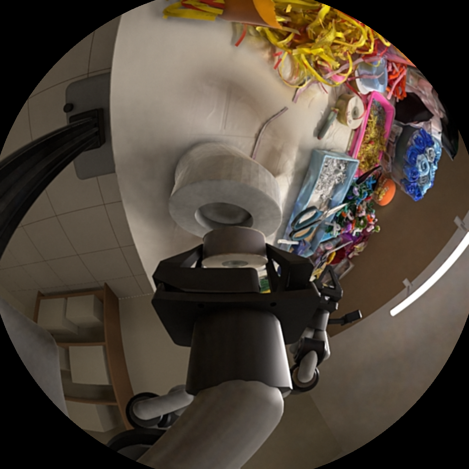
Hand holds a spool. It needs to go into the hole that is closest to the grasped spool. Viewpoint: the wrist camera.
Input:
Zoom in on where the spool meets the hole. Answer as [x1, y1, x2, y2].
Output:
[170, 140, 320, 290]
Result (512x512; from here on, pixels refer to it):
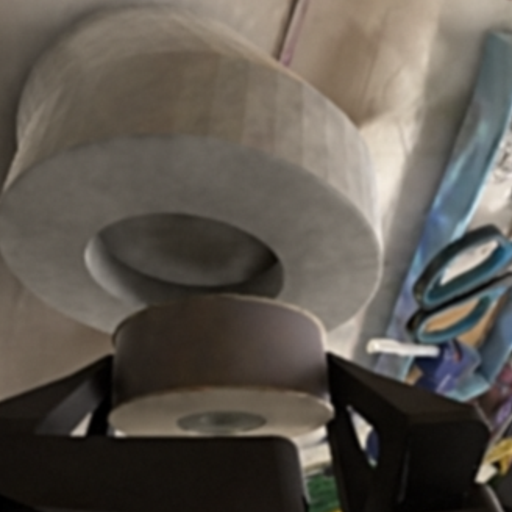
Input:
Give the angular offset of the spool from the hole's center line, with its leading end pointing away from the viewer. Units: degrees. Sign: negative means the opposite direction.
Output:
-1
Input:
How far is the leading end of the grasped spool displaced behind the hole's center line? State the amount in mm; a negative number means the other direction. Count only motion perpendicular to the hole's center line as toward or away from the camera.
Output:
-4.6
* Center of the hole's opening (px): [184, 273]
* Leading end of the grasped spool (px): [219, 343]
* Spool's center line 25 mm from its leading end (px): [220, 418]
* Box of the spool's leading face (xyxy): [112, 294, 325, 377]
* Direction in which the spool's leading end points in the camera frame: [-0.02, -0.91, 0.41]
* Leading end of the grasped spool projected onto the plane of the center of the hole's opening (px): [226, 272]
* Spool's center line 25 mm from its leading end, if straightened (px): [211, 417]
